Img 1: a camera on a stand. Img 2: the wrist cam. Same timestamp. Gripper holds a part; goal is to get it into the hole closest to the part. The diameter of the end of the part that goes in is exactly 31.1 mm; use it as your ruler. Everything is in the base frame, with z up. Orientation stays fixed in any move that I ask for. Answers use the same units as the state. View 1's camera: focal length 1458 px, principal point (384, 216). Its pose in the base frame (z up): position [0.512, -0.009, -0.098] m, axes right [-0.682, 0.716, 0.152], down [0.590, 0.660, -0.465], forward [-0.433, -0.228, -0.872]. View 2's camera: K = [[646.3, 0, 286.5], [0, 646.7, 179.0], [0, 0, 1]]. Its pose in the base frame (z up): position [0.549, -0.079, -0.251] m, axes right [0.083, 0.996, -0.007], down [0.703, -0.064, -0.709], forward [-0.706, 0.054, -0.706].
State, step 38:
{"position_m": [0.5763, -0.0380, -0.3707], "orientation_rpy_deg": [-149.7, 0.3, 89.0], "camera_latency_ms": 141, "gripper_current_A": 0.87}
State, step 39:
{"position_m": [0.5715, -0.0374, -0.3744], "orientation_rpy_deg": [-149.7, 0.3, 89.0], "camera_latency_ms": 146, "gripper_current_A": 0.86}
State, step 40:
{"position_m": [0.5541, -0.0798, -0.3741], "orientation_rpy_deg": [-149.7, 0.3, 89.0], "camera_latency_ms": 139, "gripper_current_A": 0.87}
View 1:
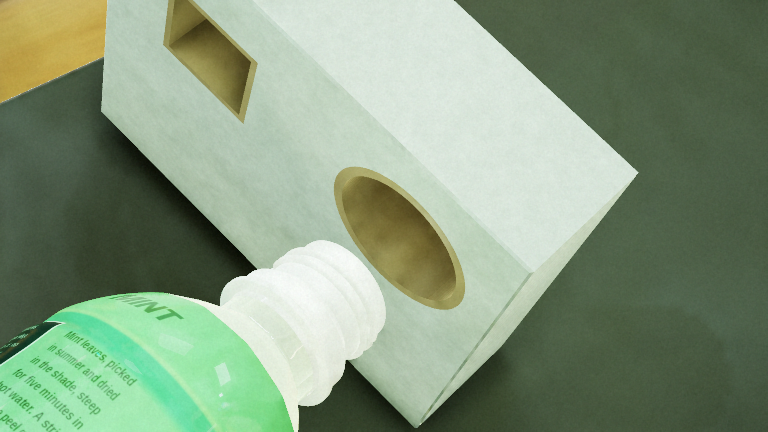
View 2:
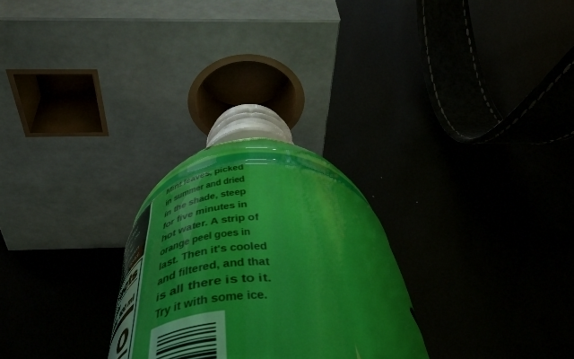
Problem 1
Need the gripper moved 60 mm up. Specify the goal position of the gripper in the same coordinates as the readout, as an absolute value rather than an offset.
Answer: [0.5541, -0.0798, -0.3141]

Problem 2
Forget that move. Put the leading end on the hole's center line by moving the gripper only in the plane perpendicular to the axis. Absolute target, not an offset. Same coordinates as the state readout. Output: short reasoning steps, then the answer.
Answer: Now at [0.5541, -0.0798, -0.3741]
Move by [0.0000, -0.0002, 0.0001]
x: 0.5541 + 0.0000 = 0.5541
y: -0.0798 - 0.0002 = -0.0800
z: -0.3741 + 0.0001 = -0.3740
So: [0.5541, -0.0800, -0.3740]
